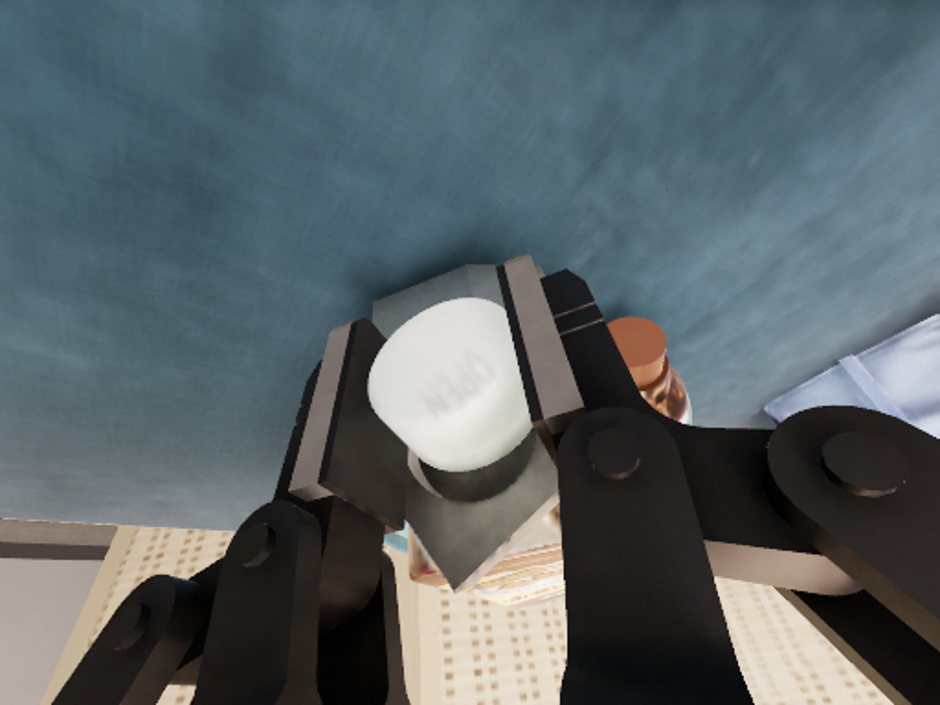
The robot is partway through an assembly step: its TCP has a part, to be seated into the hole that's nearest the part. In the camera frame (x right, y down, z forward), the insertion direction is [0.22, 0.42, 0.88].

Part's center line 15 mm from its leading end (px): [439, 357]
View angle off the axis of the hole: 20 degrees
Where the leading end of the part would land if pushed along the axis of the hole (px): [482, 417]
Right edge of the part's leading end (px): [543, 388]
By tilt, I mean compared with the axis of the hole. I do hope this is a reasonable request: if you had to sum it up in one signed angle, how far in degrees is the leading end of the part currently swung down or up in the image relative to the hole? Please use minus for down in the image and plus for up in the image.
-17°
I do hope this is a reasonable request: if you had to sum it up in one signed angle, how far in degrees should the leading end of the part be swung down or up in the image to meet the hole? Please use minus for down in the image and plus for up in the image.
+17°
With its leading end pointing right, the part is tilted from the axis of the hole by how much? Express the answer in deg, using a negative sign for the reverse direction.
11
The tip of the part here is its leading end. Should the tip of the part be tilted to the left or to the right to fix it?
The tip should be tilted to the left.
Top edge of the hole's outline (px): [467, 367]
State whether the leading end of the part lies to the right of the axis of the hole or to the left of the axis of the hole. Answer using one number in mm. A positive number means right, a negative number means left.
3.6
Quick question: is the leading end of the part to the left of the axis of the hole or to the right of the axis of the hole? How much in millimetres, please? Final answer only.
Right, 3.6 mm
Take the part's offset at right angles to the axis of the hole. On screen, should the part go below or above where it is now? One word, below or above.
below
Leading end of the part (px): [472, 402]
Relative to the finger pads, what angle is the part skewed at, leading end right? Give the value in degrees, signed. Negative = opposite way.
1
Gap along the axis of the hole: 10.9 mm
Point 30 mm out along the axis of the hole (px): [425, 385]
